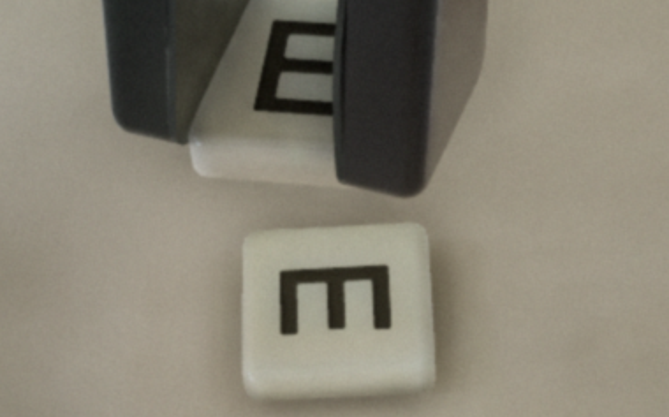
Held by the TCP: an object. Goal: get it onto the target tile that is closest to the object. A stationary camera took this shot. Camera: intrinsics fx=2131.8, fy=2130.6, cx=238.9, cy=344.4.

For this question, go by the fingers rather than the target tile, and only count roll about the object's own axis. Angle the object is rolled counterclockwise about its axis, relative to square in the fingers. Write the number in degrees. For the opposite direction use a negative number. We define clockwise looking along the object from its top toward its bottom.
10
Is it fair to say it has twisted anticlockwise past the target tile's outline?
No
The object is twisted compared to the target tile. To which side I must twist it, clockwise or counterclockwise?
Counterclockwise
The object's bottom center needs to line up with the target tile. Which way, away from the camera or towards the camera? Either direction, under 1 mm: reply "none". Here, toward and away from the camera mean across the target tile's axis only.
towards
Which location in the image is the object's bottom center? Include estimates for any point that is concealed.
[310, 104]
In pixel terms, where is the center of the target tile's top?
[336, 297]
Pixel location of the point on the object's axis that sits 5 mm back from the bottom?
[306, 68]
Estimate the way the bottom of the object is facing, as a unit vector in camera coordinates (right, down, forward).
[0.10, 0.56, 0.82]
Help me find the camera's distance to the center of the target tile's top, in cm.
21.7 cm
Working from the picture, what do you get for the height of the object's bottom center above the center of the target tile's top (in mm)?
25 mm
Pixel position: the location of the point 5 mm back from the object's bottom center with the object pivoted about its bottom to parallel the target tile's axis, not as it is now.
[306, 68]
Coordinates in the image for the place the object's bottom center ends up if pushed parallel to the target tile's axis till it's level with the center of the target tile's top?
[326, 267]
